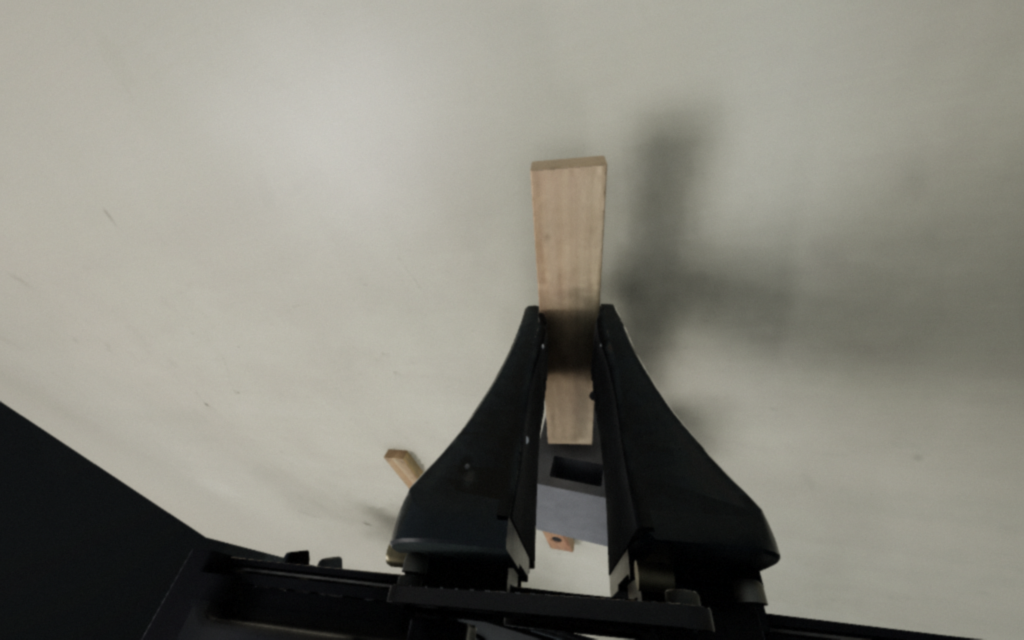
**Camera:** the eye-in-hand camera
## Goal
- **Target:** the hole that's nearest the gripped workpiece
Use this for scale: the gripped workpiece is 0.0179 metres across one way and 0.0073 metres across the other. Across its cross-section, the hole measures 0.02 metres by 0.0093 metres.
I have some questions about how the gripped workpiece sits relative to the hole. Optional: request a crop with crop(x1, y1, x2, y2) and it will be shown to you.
crop(490, 300, 740, 550)
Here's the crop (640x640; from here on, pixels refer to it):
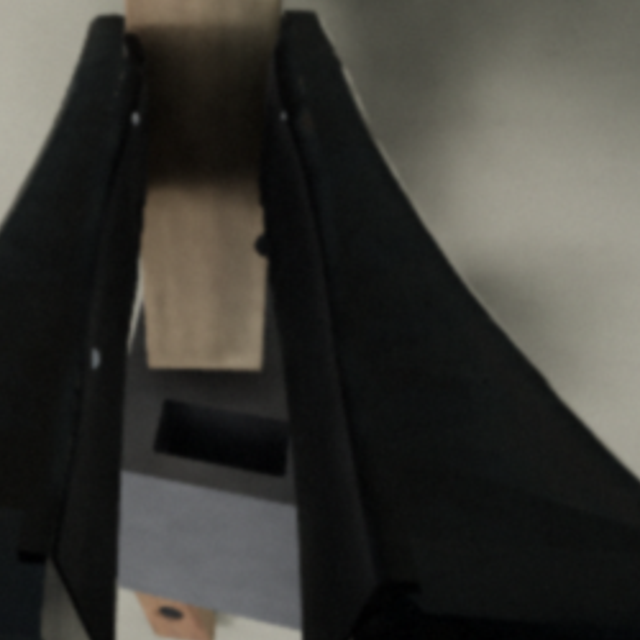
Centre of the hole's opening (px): [221, 436]
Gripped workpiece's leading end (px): [204, 350]
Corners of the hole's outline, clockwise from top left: [163, 398], [290, 421], [285, 478], [152, 451]
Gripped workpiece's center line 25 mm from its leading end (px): [203, 247]
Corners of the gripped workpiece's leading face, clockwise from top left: [149, 330], [258, 332], [262, 371], [148, 368]
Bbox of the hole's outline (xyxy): [152, 398, 290, 478]
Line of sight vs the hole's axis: 31 degrees
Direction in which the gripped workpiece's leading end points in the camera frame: [0.10, 0.79, 0.60]
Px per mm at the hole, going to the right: 6.6
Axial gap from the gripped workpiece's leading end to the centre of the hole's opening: 4.8 mm
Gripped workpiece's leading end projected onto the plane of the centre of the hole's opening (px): [205, 368]
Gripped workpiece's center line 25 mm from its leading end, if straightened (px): [199, 247]
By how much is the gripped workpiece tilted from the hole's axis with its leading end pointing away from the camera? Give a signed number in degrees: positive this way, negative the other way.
0
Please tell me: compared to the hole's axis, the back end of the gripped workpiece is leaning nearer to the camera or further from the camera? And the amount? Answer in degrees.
0 degrees
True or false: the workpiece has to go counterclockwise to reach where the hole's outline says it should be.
False.
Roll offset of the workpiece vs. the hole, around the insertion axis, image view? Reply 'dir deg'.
ccw 11
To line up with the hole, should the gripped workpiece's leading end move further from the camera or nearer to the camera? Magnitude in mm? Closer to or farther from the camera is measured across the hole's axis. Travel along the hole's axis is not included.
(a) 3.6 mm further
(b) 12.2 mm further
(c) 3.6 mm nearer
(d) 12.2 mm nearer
d
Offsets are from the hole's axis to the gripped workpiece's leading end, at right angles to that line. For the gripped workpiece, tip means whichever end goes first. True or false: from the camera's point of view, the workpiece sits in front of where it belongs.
False
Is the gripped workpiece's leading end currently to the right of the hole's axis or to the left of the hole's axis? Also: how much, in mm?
Left, 2.3 mm
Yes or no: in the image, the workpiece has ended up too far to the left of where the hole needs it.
Yes
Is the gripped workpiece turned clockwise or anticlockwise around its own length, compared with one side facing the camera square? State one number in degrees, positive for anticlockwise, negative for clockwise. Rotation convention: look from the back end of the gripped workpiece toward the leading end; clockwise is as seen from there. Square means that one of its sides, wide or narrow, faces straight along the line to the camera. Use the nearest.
1
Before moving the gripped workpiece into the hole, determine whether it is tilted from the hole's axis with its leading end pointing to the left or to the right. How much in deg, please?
Left, 1 degree
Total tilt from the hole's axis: 1 degree
